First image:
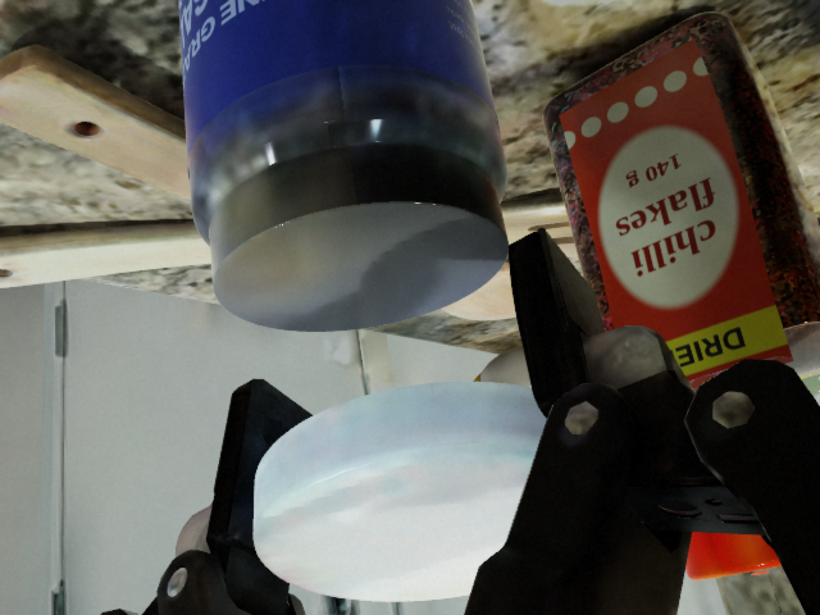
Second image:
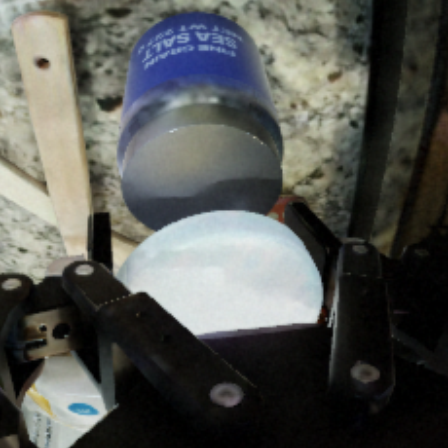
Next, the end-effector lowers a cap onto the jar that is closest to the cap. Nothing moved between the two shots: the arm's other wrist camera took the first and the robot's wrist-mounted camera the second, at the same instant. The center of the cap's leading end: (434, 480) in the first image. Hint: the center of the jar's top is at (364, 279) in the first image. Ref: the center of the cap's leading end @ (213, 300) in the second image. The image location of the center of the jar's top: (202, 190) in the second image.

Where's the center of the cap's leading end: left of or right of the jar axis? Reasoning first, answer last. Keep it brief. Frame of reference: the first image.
Leading end at (434, 480), jar at (364, 279)
Gap along the axis ≈ 39.7 mm
Pushed straight on, it lands at (400, 286)
Its miss has a component of 34.7 px right
Scale that way ≈ 4.96 px/mm
Offset = 34.7 / 4.96 = 7.0 mm
So: right
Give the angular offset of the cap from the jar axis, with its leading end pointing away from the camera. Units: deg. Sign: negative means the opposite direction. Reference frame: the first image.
19
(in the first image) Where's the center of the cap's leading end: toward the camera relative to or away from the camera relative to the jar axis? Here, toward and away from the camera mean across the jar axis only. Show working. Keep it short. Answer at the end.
The first image: leading end at (434, 480), jar at (364, 279)
The second image: leading end at (213, 300), jar at (202, 190)
Let g be the gap along the axis, d the offset away from the first image's camera, and s the offset to the right in the first image
s ≈ 7.0 mm
In the first image it looks 38.8 mm out along the axis: 0.92 g + 0.4 d - 0.01 s = 38.8
In the second image it looks 1.5 mm across the axis (right is positive): -0.63 d + 0.78 s = 1.5
Solving: g = 39.5 mm, d = 6.3 mm
So: away
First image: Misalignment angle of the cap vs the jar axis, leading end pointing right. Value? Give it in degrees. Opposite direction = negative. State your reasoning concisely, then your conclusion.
Leading end at (434, 480)
10 mm back along its center line: (440, 531)
If it were straight, that would be at (444, 535)
The difference has a component of 3.4 px left
At about 5.57 px/mm, that's 3.4 / 5.57 = 0.6 mm
Its back end leans asin(0.6 / 10) = 3° that way, so its leading end points right
So: 3
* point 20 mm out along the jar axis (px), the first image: (379, 376)
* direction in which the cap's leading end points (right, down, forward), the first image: [-0.08, -0.77, 0.64]
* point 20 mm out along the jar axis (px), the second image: (205, 234)
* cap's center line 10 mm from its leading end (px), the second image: (219, 321)
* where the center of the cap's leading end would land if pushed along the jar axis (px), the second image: (207, 207)
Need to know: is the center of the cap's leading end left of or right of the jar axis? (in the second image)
right
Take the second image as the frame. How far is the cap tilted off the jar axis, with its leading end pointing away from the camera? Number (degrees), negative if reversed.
17
